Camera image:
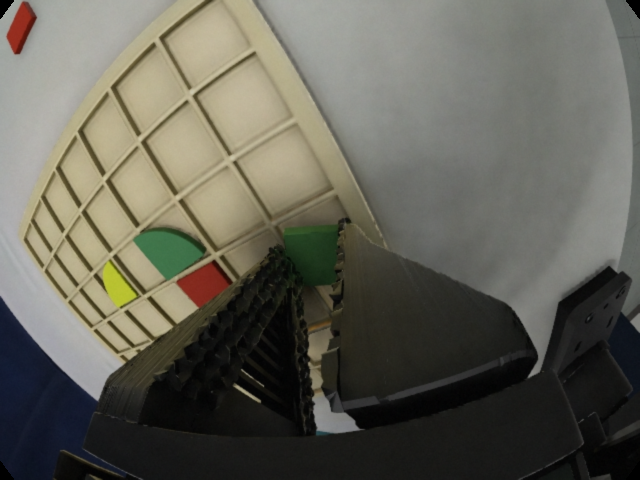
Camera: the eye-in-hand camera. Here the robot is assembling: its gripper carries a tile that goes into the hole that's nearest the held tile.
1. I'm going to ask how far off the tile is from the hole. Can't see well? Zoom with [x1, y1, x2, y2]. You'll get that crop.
[200, 170, 360, 330]
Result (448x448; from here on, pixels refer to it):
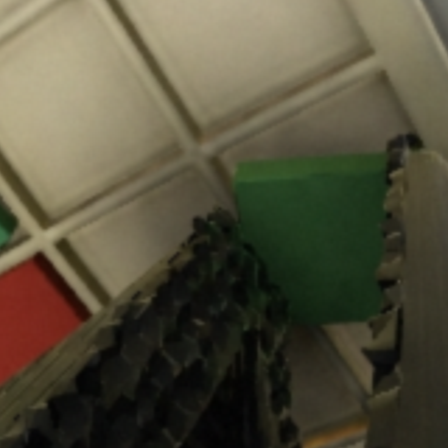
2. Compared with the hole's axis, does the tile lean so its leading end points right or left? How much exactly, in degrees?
Left, 1°
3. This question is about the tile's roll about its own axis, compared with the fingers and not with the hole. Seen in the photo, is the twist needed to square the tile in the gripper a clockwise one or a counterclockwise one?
It's a counterclockwise twist.
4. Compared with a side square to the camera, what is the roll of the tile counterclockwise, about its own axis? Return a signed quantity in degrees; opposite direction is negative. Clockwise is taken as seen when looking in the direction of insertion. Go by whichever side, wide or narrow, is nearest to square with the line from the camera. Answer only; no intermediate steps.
4
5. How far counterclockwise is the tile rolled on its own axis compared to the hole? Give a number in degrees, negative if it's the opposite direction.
-24
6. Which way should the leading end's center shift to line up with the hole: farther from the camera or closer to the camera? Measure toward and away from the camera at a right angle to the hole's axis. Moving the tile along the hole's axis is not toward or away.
Closer
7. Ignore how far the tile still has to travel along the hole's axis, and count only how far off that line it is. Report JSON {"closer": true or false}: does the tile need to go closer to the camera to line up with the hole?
{"closer": true}
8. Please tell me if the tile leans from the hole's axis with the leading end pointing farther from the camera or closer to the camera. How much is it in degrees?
Closer, 5°
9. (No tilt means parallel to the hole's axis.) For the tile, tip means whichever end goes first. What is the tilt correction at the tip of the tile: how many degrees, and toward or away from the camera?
5° away from the camera
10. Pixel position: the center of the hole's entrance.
(341, 194)
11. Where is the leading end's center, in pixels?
(341, 233)
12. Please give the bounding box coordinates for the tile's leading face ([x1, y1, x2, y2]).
[235, 147, 433, 307]
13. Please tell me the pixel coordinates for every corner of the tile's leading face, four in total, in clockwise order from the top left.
(235, 160), (433, 147), (433, 297), (261, 307)
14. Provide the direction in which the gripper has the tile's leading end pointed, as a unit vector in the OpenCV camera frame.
[0.00, -0.56, 0.83]
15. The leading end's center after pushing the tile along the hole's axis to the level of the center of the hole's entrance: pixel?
(341, 220)
